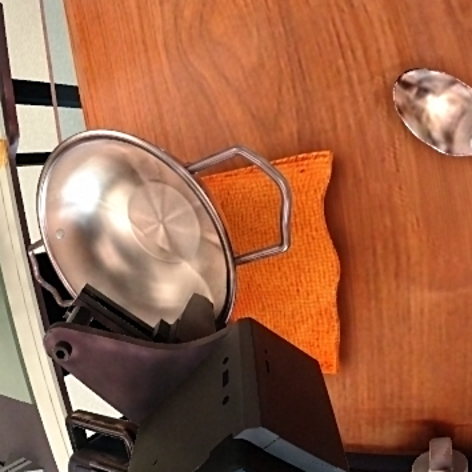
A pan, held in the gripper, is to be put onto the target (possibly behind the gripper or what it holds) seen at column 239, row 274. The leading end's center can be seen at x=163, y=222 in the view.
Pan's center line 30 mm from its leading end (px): x=121, y=252
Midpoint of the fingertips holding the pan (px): x=204, y=320
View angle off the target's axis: 31°
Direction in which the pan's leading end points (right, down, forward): [0.57, -0.43, 0.70]
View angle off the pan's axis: 43°
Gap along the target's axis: 33 mm
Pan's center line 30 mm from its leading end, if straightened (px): x=116, y=232
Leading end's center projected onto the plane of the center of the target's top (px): x=202, y=214

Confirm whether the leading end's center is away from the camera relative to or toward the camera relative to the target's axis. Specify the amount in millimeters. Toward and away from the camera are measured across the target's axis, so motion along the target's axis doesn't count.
Away, 9 mm
